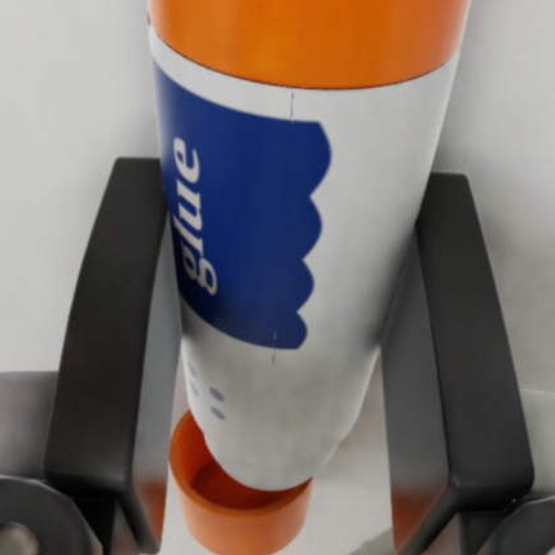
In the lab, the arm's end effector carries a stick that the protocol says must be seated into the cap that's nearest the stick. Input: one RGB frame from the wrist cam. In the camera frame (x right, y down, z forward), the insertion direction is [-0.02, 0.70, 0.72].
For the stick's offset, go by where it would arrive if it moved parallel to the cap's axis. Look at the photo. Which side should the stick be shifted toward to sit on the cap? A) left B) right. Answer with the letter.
A
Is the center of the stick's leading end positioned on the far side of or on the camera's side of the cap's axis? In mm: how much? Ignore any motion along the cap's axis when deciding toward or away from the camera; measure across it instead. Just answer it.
far side, 0.3 mm
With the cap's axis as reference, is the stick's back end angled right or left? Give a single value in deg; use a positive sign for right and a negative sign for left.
1
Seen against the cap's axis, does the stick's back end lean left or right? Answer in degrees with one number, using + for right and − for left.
1
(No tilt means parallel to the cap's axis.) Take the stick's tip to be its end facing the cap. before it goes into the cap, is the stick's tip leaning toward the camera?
no
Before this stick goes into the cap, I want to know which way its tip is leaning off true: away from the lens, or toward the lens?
Away from the lens
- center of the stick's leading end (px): (270, 435)
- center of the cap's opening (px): (243, 449)
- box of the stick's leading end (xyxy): [211, 385, 330, 490]
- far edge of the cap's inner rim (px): (244, 393)
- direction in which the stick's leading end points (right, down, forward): [-0.03, 0.65, 0.76]
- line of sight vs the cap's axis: 29°
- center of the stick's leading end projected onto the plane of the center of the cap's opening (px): (270, 448)
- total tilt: 4°
